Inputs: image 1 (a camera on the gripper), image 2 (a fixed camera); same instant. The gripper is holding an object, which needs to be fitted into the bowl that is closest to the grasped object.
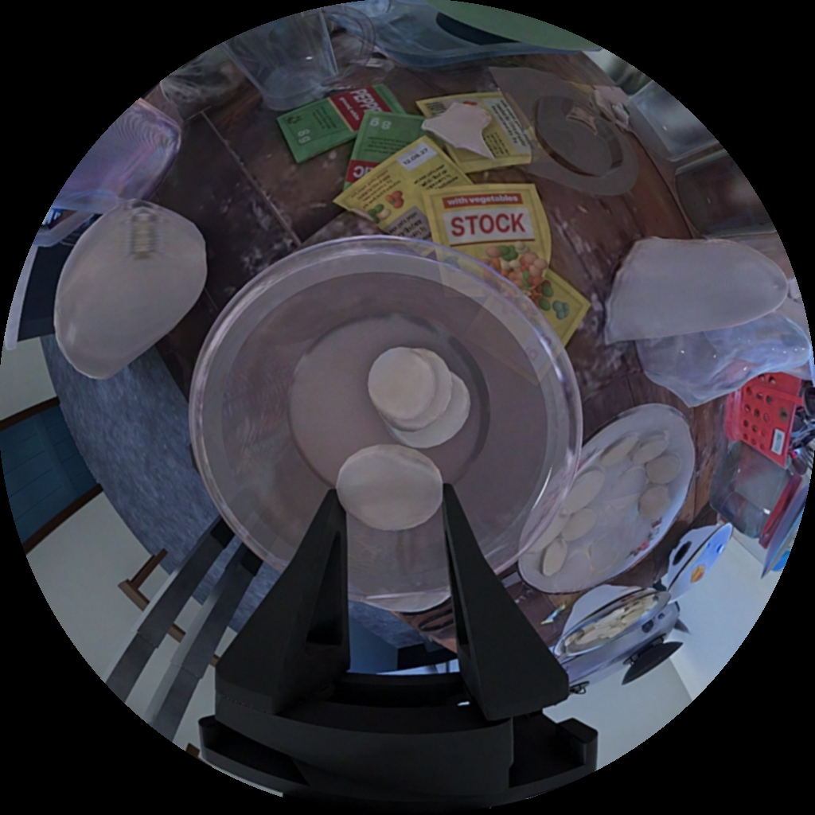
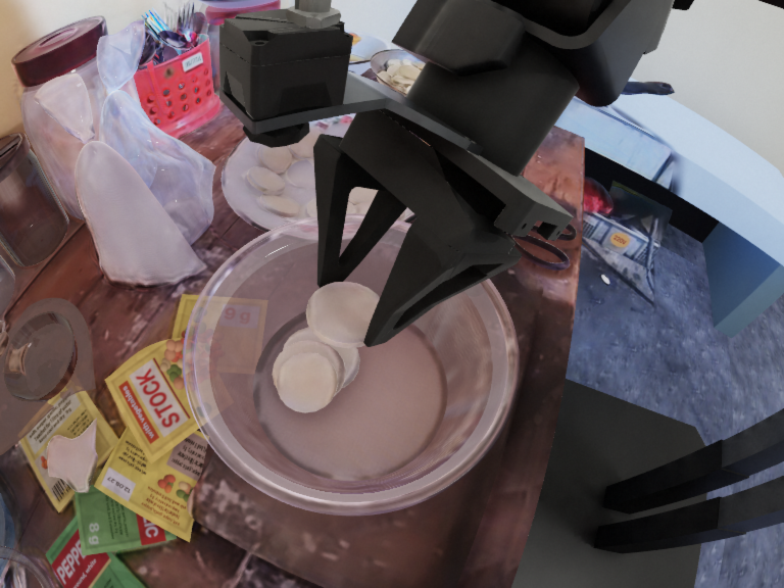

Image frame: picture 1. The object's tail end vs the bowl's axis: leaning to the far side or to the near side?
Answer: far side
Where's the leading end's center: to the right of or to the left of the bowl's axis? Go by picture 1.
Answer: right
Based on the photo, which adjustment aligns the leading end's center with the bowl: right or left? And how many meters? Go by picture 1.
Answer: 0.0076 m left
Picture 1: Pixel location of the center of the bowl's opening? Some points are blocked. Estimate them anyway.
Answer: x=372, y=477
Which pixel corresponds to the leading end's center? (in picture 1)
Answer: x=390, y=487
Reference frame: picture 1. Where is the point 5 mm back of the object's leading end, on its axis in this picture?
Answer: x=389, y=496
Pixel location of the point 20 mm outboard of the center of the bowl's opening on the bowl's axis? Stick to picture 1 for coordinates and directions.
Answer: x=364, y=507
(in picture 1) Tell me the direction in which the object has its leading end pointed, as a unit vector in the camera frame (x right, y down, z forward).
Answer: [0.00, -0.45, 0.90]
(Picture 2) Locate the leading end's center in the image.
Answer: x=345, y=316
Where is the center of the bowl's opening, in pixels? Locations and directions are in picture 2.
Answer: x=351, y=333
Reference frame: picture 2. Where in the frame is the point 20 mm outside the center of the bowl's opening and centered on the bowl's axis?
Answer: x=352, y=312
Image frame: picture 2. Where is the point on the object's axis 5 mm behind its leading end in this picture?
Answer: x=347, y=310
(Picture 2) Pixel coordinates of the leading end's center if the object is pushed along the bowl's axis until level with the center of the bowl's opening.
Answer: x=345, y=321
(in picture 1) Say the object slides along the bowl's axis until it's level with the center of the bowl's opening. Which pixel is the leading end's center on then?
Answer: x=391, y=480
